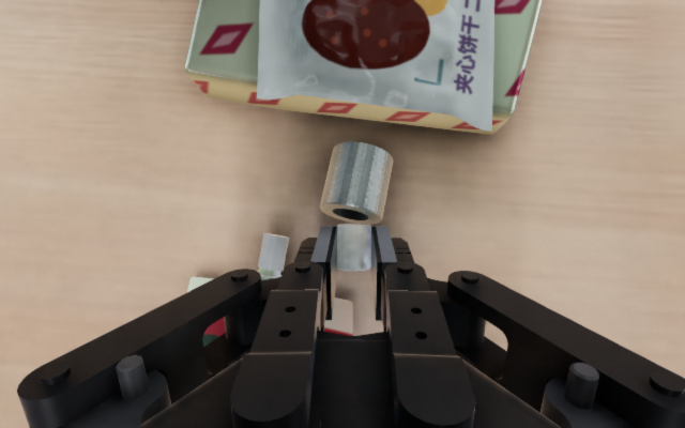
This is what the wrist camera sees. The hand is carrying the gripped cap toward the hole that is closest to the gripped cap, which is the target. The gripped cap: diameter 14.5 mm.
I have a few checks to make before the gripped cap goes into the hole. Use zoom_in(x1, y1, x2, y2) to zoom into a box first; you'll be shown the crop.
zoom_in(300, 200, 410, 310)
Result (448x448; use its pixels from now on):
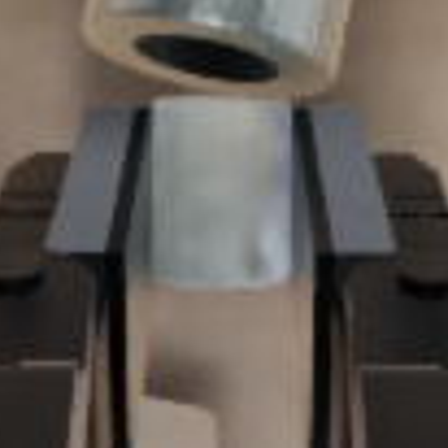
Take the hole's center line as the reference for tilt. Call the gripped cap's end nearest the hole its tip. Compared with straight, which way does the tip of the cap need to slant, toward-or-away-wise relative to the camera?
Away from the camera
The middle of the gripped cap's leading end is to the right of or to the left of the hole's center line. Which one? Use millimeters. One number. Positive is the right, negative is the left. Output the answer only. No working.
2.3
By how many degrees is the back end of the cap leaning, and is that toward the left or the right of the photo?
11°, toward the right.
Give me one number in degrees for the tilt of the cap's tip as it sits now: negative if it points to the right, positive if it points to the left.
+11°
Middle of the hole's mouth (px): (206, 59)
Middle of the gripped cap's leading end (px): (221, 98)
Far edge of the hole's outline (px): (203, 77)
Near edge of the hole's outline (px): (210, 39)
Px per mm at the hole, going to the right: 9.7
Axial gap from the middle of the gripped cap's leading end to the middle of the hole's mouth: 3.4 mm
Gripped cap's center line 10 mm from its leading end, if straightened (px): (201, 192)
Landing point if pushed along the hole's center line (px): (227, 67)
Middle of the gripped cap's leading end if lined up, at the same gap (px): (200, 90)
